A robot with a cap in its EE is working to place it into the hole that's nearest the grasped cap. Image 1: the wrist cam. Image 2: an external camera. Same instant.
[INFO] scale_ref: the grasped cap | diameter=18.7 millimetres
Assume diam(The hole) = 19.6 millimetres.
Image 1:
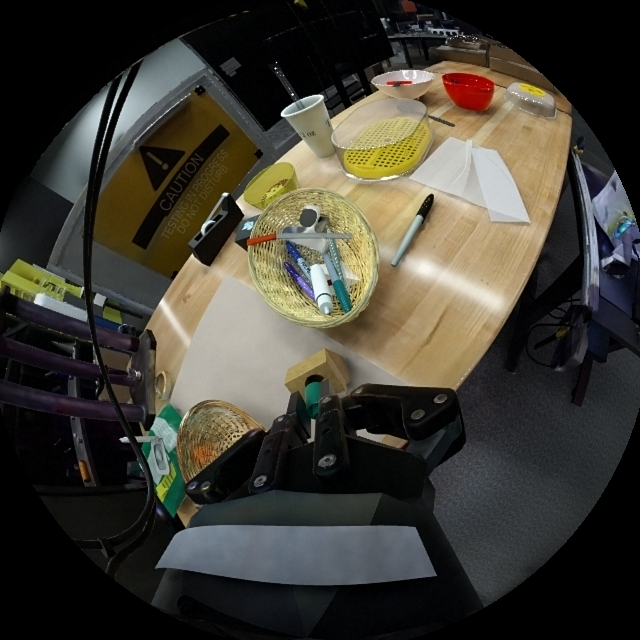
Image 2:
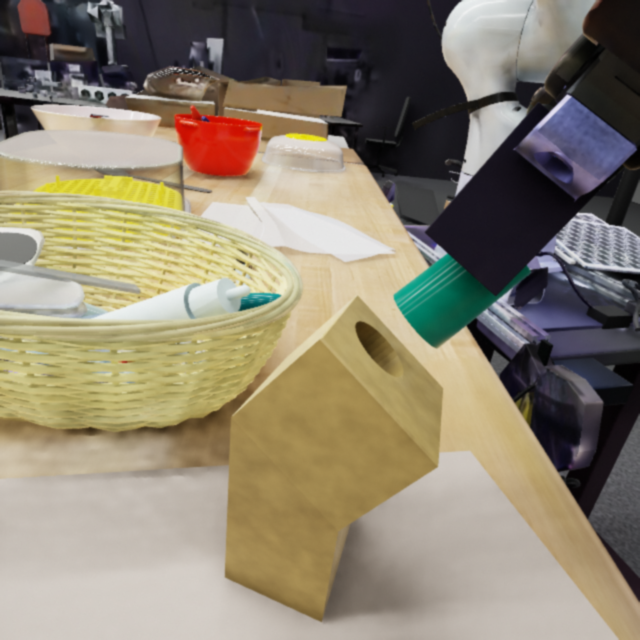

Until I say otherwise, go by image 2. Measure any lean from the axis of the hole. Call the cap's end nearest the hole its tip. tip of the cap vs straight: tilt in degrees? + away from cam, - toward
-4°
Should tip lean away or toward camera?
away
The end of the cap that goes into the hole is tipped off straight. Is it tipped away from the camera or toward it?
toward
